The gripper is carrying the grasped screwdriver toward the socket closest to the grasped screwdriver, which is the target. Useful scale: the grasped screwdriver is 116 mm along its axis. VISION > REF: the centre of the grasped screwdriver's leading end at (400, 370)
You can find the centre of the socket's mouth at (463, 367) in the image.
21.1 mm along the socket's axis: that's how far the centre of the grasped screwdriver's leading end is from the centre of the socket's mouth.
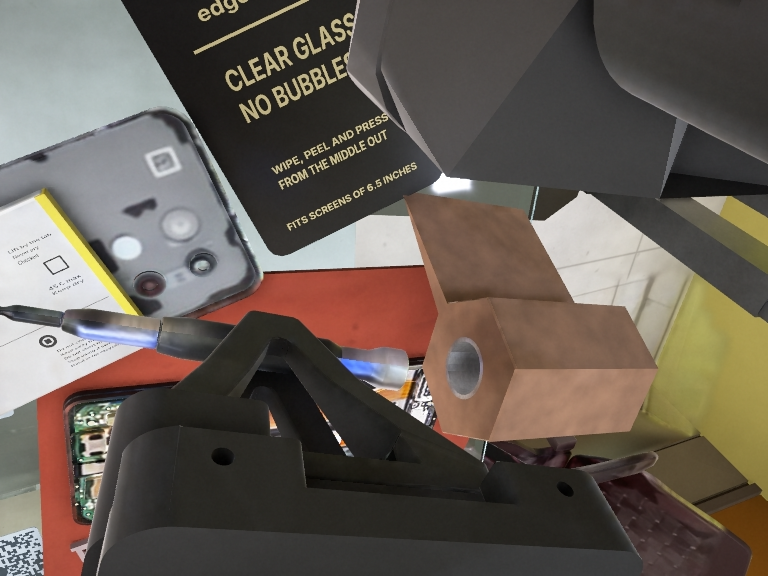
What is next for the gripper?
Tilt the grasped screwdriver's rear end 8 degrees down in the image and 7 degrees toward the camera, pivoting on its leading end. Move the grasped screwdriver 2.2 mm toward the camera. Then guide it straight in.
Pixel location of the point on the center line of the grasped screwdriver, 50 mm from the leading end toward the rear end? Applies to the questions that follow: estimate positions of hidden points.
(228, 344)
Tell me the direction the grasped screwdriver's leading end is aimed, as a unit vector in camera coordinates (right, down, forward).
[0.92, 0.18, 0.35]
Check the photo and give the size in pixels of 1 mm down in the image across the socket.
3.3
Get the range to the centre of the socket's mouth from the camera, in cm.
19.4 cm
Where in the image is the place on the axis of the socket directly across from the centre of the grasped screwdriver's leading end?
(404, 368)
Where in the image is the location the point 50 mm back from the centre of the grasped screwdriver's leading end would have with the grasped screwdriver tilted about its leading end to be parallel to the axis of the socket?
(231, 371)
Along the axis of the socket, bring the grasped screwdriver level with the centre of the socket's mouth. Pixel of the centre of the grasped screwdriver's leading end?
(459, 369)
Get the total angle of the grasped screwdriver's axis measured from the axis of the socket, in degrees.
11 degrees
